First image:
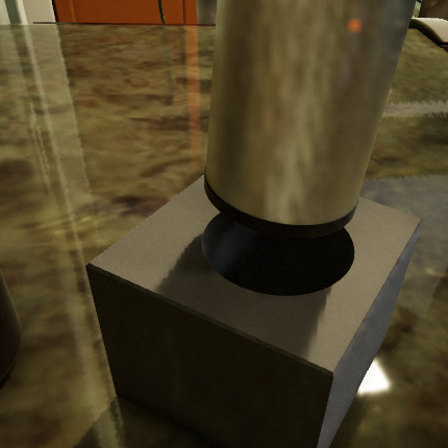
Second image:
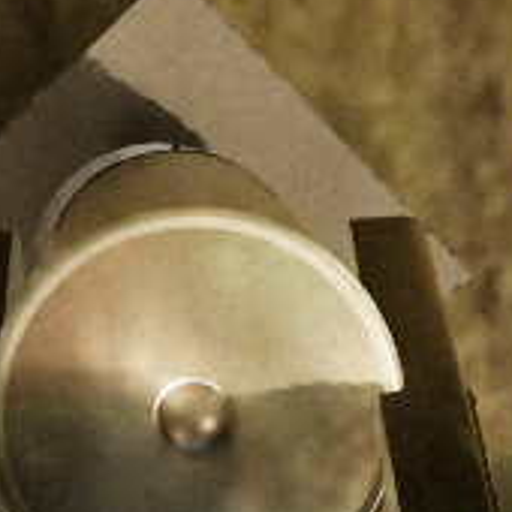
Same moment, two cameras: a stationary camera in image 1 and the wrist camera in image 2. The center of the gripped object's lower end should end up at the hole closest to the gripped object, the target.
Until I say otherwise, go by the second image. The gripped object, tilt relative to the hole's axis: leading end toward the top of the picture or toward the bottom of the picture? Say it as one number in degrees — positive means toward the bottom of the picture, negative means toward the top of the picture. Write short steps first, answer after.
Leading end at x=175, y=278
50 mm back along its center line: x=183, y=346
If it were straight, that would be at x=180, y=302
The difference has a component of 44.7 px toward the bottom of the picture
At about 11.14 px/mm, that's 44.7 / 11.14 = 4.0 mm
Its tail end leans asin(4.0 / 50) = 5° that way, so its leading end points toward the top of the picture
Final answer: -5

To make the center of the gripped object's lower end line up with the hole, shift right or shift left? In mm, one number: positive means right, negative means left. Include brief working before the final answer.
Leading end at x=175, y=278, hole at x=158, y=273
Gap along the axis ≈ 11.3 mm
Pushed straight in, it lands at x=174, y=275
Its miss has a component of 16.7 px right
Scale that way ≈ 7.92 px/mm
Offset = 16.7 / 7.92 = 2.1 mm
Final answer: -2.1
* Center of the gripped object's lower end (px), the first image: x=281, y=192
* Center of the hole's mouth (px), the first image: x=279, y=242
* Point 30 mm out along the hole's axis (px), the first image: x=292, y=109
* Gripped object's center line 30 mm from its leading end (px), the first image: x=309, y=37
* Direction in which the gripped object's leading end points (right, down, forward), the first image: [-0.20, 0.72, 0.66]
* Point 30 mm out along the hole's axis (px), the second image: x=157, y=284
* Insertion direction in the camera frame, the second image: [0.02, -0.06, 1.00]
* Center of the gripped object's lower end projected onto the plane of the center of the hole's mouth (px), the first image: x=277, y=236
